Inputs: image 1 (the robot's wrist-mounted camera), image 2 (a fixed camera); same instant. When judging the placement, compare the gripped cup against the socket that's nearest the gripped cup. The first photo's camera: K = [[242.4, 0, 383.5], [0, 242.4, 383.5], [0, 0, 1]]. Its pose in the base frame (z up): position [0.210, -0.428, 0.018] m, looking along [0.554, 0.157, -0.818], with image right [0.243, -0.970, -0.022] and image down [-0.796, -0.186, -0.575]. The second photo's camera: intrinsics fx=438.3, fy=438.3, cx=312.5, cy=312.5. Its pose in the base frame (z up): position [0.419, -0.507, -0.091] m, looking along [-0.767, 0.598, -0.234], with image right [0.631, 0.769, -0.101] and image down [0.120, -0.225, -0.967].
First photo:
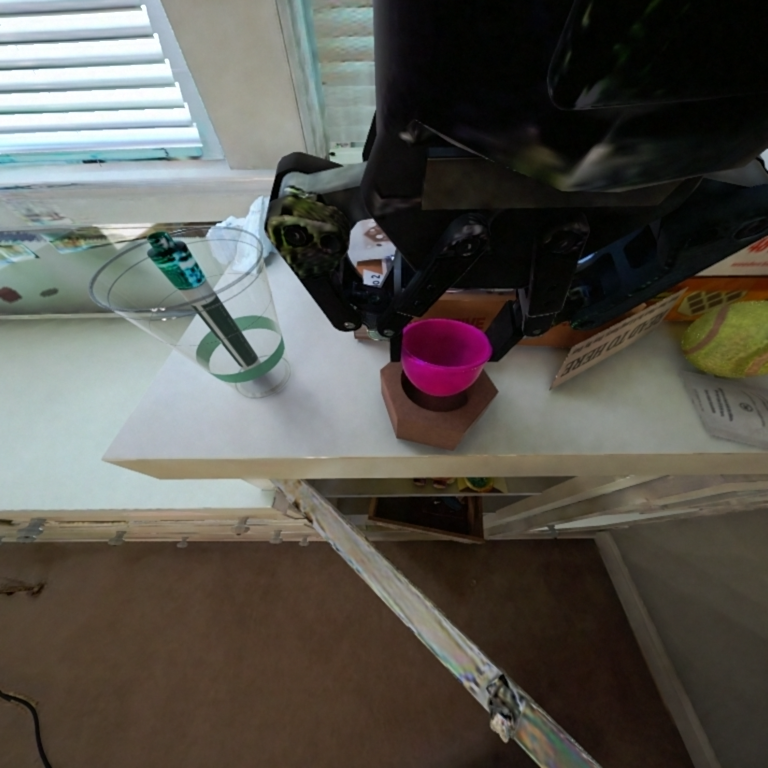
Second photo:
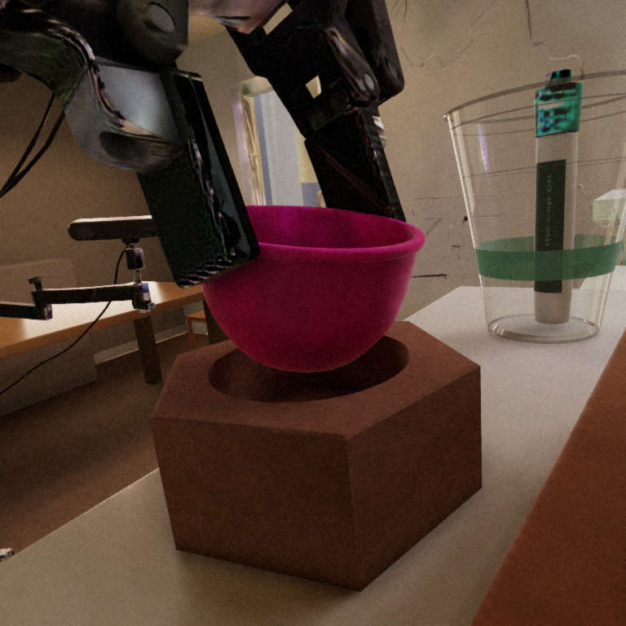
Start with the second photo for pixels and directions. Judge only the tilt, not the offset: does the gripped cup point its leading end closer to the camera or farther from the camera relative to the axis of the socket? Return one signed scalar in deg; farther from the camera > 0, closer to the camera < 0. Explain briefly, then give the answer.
If it were straight, the gripped cup would be seen about 73° from end-on
It's seen about 64° from end-on
Its tail end leans 73 - 64 = 9° closer to the camera, so its leading end points farther from the camera
Final answer: 9
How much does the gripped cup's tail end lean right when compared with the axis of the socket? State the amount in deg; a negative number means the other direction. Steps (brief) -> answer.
Leading end at (300, 344)
30 mm back along its center line: (307, 240)
If it were straight, that would be at (288, 238)
The difference has a component of 17.9 px right
At about 3.78 px/mm, that's 17.9 / 3.78 = 4.7 mm
Its tail end leans asin(4.7 / 30) = 9° that way, so its leading end points left
Final answer: 9
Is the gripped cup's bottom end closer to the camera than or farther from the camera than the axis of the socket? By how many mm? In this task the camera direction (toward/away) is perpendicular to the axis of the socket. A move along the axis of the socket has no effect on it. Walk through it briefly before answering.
The second photo: leading end at (300, 344), socket at (308, 358)
The first photo: leading end at (437, 380), socket at (437, 379)
Let g be the gap along the axis, d the offset away from the second photo's camera, and s the offset to the right in the second photo
s ≈ -1.7 mm
In the second photo it looks 4.3 mm out along the axis: 0.94 g + 0.33 d = 4.3
In the first photo it looks -0.5 mm out along the axis: 0.61 g - 0.68 d + 0.41 s = -0.5
Solving: g = 3.6 mm, d = 2.9 mm
Final answer: Farther, 2.9 mm
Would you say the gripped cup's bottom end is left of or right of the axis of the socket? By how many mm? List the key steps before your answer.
Leading end at (300, 344), socket at (308, 358)
Gap along the axis ≈ 3.5 mm
Pushed straight in, it lands at (302, 355)
Its miss has a component of 6.0 px left
Scale that way ≈ 3.52 px/mm
Offset = 6.0 / 3.52 = 1.7 mm
Final answer: Left, 1.7 mm
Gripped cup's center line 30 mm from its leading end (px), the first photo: (443, 346)
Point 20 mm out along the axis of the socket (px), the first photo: (441, 362)
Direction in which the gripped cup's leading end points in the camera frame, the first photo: [0.01, 0.74, 0.67]
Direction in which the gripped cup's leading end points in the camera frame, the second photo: [-0.07, 0.93, 0.37]
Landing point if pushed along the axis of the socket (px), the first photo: (436, 383)
